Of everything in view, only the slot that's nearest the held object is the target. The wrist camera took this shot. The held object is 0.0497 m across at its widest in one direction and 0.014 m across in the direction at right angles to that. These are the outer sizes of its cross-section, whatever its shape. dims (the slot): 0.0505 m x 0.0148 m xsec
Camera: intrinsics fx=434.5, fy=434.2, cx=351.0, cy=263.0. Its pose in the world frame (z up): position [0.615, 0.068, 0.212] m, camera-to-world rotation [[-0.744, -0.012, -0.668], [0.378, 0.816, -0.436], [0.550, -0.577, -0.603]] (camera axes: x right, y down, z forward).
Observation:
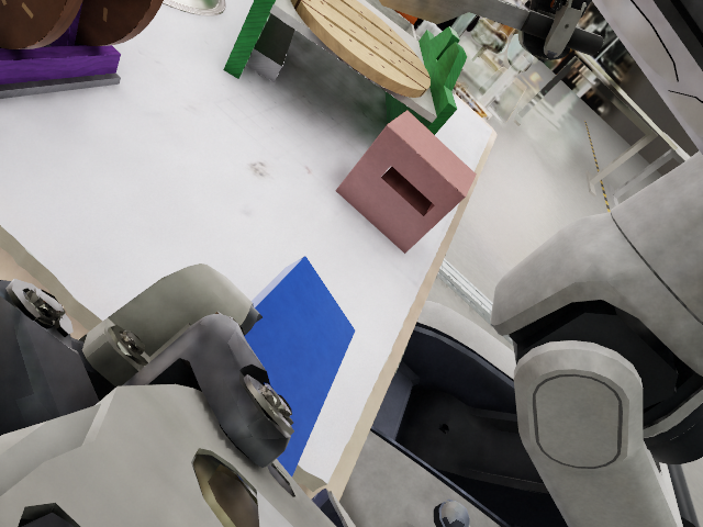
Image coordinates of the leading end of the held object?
[321, 299]

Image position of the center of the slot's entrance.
[407, 191]

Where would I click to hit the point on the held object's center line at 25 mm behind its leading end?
[306, 320]

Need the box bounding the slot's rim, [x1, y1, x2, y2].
[380, 165, 434, 216]

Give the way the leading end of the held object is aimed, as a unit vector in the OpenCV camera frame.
[0.22, -0.34, 0.92]

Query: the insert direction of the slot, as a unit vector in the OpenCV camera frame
[0.38, -0.47, 0.80]

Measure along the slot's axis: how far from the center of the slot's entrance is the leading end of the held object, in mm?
172.4 mm

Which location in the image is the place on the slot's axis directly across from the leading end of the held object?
[321, 299]

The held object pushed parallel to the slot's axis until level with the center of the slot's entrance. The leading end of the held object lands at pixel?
[407, 190]

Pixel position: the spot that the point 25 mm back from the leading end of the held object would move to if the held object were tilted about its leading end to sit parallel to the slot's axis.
[299, 326]

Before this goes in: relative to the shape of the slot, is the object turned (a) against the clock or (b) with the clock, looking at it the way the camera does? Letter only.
b

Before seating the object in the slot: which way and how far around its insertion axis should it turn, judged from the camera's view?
counterclockwise 17°

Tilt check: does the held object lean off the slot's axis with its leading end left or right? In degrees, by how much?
left, 9 degrees

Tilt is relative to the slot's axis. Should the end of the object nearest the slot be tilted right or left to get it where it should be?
right

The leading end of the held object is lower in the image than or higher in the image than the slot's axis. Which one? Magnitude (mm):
higher, 0.4 mm

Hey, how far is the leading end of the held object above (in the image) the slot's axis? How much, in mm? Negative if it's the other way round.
0.4

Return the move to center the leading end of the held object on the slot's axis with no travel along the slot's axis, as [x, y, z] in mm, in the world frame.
[-0.2, 0.3, -0.2]

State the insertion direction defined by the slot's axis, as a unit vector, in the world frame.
[-0.81, -0.59, 0.00]

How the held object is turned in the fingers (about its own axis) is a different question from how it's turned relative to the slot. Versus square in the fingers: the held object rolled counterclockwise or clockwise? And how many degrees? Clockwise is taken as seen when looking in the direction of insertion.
clockwise, 9 degrees

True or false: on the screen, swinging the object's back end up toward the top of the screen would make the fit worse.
True

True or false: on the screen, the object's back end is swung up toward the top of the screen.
True
